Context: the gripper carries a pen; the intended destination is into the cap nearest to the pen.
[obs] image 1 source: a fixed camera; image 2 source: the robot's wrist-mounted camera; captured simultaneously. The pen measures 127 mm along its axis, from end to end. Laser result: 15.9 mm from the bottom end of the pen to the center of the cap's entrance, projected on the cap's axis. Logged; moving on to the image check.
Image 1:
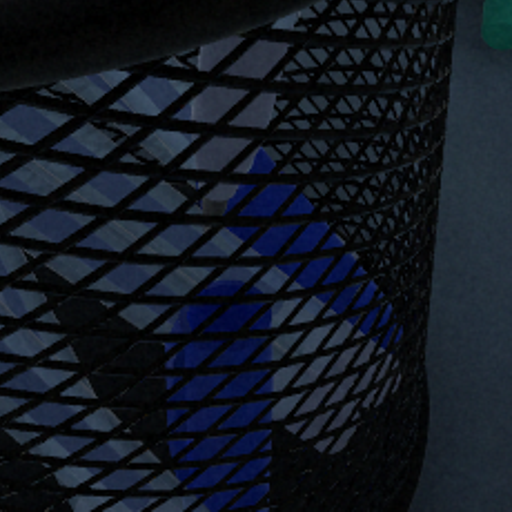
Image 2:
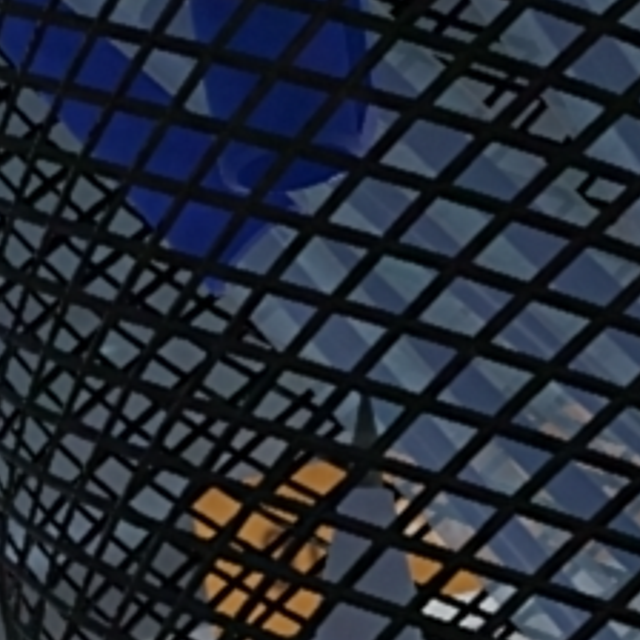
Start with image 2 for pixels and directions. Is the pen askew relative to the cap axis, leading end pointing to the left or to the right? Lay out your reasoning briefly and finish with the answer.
Leading end at (365, 394)
10 mm back along its center line: (367, 559)
If it were straight, that would be at (394, 557)
The difference has a component of 27.0 px to the left
At about 16.25 px/mm, that's 27.0 / 16.25 = 1.7 mm
Its back end leans asin(1.7 / 10) = 10° that way, so its leading end points to the right
Final answer: Right
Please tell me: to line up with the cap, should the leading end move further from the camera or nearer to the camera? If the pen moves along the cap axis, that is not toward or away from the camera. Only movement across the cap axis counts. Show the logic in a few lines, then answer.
Image 2: leading end at (365, 394), cap at (295, 167)
Image 1: leading end at (207, 238), cap at (225, 313)
Let g be the gap along the axis, d the offset away from image 2's camera, and s the offset to the right in image 2
s ≈ 1.8 mm
In image 2 it looks 13.3 mm out along the axis: 0.94 g + 0.34 d = 13.3
In image 1 it looks 6.5 mm out along the axis: 0.65 g + 0.76 d - 0.08 s = 6.5
Solving: g = 15.9 mm, d = -4.9 mm
Final answer: Further
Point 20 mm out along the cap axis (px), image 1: (219, 164)
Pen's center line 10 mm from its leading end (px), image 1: (224, 153)
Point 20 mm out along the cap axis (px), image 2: (351, 484)
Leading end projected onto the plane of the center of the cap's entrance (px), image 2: (318, 132)
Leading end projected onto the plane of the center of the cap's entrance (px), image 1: (213, 356)
